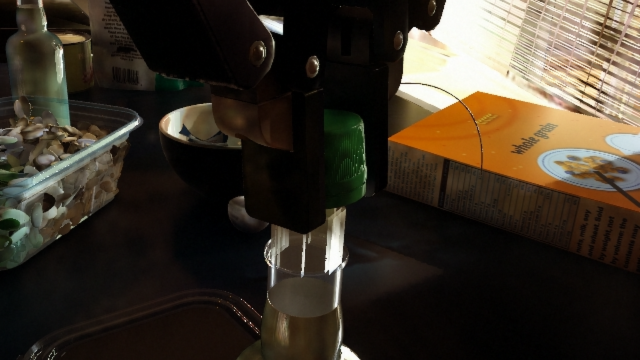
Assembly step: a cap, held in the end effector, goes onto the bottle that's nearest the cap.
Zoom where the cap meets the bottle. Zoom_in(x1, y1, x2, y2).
zoom_in(220, 110, 410, 300)
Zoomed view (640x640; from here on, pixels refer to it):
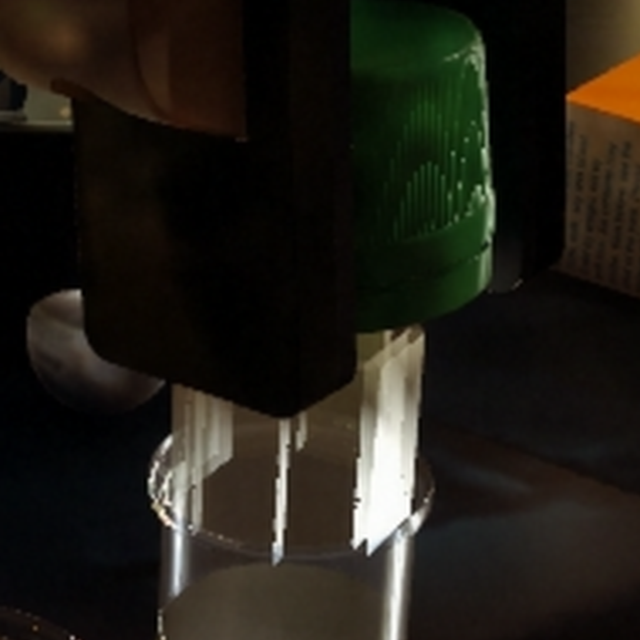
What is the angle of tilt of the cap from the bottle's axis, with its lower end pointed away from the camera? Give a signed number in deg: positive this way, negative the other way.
-3
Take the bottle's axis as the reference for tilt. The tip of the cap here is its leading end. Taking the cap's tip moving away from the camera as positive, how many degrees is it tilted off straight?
-3°
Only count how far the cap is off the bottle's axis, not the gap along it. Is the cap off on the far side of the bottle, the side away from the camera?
Yes
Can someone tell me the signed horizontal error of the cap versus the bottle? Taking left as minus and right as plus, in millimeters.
+3.2 mm
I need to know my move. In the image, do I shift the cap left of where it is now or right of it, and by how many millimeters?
Left of it, 3.2 mm
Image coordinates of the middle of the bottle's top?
(299, 320)
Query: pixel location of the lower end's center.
(341, 278)
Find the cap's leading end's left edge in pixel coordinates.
(191, 286)
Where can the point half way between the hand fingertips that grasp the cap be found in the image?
(329, 315)
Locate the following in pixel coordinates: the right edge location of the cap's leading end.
(492, 270)
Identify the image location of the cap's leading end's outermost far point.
(344, 226)
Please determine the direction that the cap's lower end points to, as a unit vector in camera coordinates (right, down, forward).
[0.07, 0.93, 0.35]
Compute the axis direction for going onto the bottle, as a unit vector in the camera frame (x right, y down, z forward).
[-0.06, 0.92, 0.39]
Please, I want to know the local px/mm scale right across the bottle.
12.0
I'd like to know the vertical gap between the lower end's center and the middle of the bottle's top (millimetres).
3.5
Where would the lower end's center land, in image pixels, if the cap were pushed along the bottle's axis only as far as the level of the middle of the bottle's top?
(339, 316)
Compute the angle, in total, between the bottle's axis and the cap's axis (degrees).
7
